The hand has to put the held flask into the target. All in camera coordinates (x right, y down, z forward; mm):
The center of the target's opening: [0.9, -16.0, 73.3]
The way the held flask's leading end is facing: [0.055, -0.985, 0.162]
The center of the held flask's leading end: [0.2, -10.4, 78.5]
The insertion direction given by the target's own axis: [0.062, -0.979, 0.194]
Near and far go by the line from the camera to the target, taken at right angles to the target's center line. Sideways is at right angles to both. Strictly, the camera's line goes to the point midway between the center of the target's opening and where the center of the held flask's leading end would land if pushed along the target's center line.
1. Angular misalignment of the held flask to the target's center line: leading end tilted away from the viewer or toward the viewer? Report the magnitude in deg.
2 degrees toward
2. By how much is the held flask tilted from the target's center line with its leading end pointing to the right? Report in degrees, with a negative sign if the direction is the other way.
0
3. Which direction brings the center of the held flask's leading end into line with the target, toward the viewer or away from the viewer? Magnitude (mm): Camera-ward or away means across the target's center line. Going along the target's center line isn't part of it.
6 mm toward
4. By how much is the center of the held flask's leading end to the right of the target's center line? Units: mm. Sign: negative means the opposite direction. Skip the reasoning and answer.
0
